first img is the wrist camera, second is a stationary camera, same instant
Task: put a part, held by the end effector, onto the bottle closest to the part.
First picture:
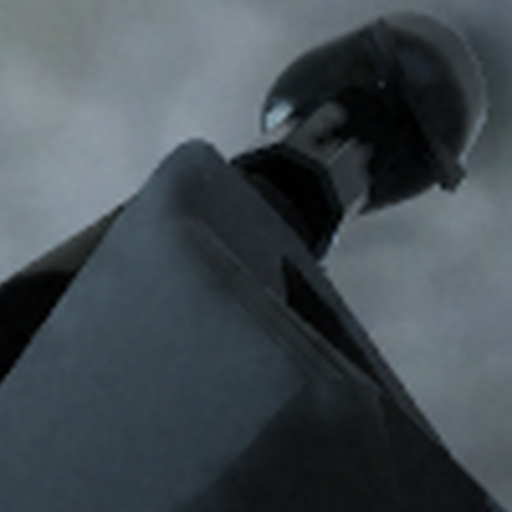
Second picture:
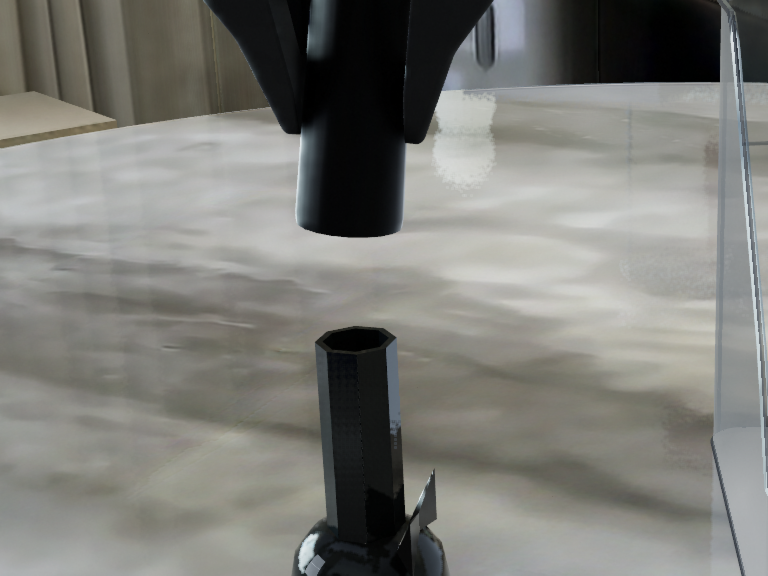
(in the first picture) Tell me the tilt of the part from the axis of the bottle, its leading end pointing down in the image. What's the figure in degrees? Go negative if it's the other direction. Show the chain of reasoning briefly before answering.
Leading end at x=216, y=264
10 mm back along its center line: x=190, y=287
If it were straight, that would be at x=183, y=295
The difference has a component of 8.8 px up in the image
At about 10.06 px/mm, that's 8.8 / 10.06 = 0.9 mm
Its back end leans asin(0.9 / 10) = 5° that way, so its leading end points down in the image
Answer: 5
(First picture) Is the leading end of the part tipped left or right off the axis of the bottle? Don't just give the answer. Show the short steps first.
Leading end at x=216, y=264
10 mm back along its center line: x=190, y=287
If it were straight, that would be at x=183, y=295
The difference has a component of 7.3 px right
At about 10.13 px/mm, that's 7.3 / 10.13 = 0.7 mm
Its back end leans asin(0.7 / 10) = 4° that way, so its leading end points left
Answer: left
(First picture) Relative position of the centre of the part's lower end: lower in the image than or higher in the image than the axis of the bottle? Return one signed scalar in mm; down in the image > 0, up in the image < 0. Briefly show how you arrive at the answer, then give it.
Leading end at x=216, y=264, bottle at x=277, y=208
Gap along the axis ≈ 23.6 mm
Pushed straight on, it lands at x=277, y=205
Its miss has a component of 2.2 px up in the image
Scale that way ≈ 8.15 px/mm
Offset = 2.2 / 8.15 = 0.3 mm
Answer: -0.3
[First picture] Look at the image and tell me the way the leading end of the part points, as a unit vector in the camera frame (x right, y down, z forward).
[0.24, -0.21, 0.95]
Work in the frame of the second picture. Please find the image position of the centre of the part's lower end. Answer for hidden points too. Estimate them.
x=349, y=223
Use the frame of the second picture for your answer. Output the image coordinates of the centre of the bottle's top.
x=355, y=339
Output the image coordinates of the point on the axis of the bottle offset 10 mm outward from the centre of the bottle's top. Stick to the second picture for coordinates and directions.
x=352, y=291
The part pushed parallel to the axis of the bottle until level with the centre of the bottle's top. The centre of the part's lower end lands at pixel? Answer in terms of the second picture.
x=356, y=339
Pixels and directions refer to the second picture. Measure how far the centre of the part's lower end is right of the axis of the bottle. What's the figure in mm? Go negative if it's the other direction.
0.1
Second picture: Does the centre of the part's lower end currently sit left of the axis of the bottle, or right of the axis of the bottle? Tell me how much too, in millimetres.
right, 0.1 mm
